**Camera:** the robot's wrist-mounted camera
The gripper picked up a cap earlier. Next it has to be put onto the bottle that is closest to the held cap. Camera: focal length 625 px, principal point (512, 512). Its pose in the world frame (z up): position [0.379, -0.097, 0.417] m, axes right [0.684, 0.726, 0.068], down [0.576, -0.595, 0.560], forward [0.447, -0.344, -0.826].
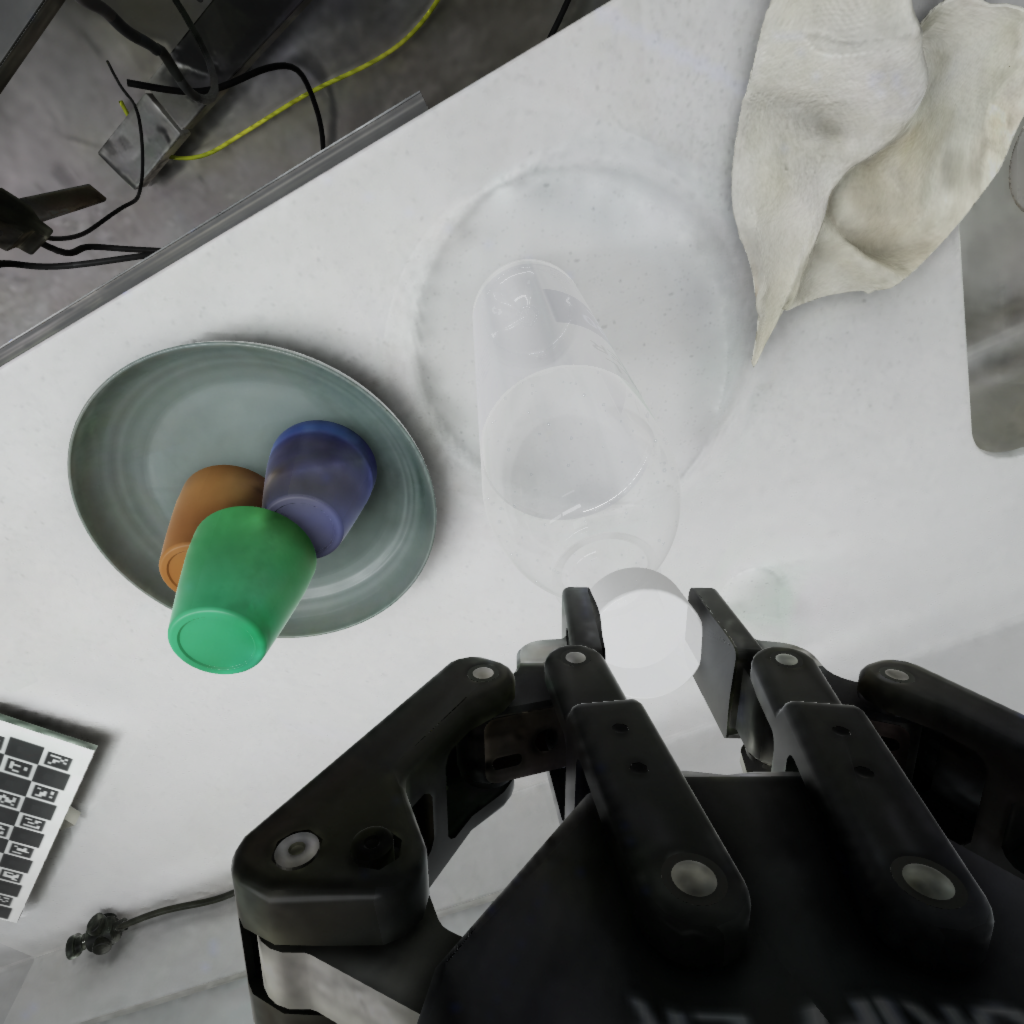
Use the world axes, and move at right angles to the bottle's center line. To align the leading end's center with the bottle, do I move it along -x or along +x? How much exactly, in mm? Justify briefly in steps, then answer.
Move right ≈ -3.9 mm, along [0.42, 0.91, 0.00]
Move farther from the camera ≈ 0.5 mm, along [0.91, -0.42, 0.00]
x: -3.9 × 0.42 + 0.5 × 0.91 = -1.2 mm
So: 1.2 mm -x

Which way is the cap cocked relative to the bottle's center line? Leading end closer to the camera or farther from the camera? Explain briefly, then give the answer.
If it were straight, the cap would be seen about 46° from end-on
It's seen about 24° from end-on
Its tail end leans 46 - 24 = 22° closer to the camera, so its leading end points farther from the camera
So: Farther

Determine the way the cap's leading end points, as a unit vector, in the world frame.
[0.32, -0.20, -0.92]

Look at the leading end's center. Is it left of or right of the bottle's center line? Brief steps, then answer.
Leading end at (633, 618), bottle at (606, 579)
Gap along the axis ≈ 18.8 mm
Pushed straight on, it lands at (619, 575)
Its miss has a component of 13.2 px right
Scale that way ≈ 3.34 px/mm
Offset = 13.2 / 3.34 = 4.0 mm
So: Right

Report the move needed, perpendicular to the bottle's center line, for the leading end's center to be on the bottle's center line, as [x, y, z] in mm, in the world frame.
[-1.2, -3.8, 0.0]

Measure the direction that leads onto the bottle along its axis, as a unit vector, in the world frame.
[0.00, 0.00, -1.00]
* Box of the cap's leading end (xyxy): [579, 567, 687, 668]
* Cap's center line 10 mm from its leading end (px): (640, 633)
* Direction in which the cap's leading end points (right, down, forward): [0.01, -0.21, 0.98]
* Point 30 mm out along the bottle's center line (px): (629, 654)
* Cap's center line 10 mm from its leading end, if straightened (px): (642, 645)
